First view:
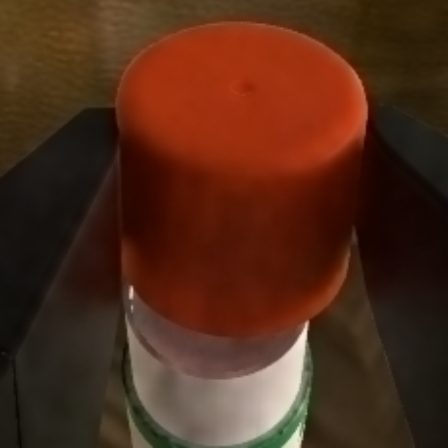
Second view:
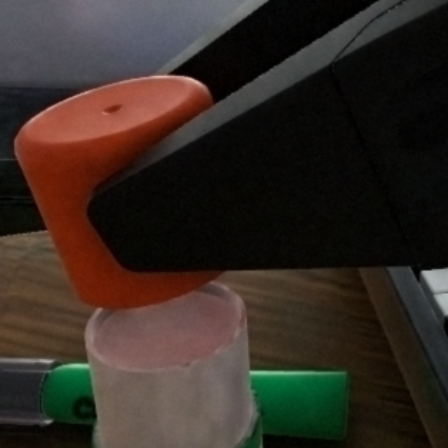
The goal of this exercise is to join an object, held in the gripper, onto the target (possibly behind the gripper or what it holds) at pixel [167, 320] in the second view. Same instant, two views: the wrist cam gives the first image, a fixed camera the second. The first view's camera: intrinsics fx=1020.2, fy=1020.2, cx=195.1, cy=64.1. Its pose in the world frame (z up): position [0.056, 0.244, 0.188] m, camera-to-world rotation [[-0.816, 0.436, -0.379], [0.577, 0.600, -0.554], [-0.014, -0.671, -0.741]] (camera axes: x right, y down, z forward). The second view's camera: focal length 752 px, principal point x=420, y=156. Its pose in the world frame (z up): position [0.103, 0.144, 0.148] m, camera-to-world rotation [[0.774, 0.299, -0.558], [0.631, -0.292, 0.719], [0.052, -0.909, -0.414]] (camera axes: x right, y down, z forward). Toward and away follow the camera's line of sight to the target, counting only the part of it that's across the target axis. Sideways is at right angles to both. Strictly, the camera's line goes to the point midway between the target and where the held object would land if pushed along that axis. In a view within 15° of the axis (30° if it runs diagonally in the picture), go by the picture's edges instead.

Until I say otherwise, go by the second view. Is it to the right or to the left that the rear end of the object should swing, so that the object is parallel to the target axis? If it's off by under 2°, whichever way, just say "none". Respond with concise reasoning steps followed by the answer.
Leading end at x=165, y=254
20 mm back along its center line: x=120, y=130
If it were straight, that would be at x=152, y=127
The difference has a component of 32.2 px to the left
At about 7.93 px/mm, that's 32.2 / 7.93 = 4.1 mm
Its rear end leans asin(4.1 / 20) = 12° that way, so its leading end points to the right
Answer: right

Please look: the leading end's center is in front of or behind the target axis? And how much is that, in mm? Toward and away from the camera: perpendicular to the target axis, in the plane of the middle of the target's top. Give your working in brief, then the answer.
The second view: leading end at x=165, y=254, target at x=167, y=320
The first view: leading end at x=234, y=248, target at x=217, y=290
Let g be the gap along the axis, d the offset away from the second view's camera, and s the offset to the right in the second view
s ≈ 0.6 mm
In the second view it looks 9.4 mm out along the axis: 0.81 g + 0.58 d = 9.4
In the first view it looks 1.9 mm across the axis (right is positive): 1.0 d + 0.1 s = 1.9
Solving: g = 10.3 mm, d = 1.8 mm
Answer: behind, 1.8 mm
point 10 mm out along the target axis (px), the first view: x=217, y=246
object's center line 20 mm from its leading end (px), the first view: x=240, y=111
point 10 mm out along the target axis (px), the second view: x=161, y=263
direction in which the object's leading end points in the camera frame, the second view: [0.15, 0.89, 0.44]
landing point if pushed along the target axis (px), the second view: x=171, y=312
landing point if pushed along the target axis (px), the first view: x=233, y=294

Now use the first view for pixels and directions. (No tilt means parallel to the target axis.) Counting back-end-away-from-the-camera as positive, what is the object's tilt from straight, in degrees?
12 degrees

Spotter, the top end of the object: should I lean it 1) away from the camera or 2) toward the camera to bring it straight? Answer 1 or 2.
2
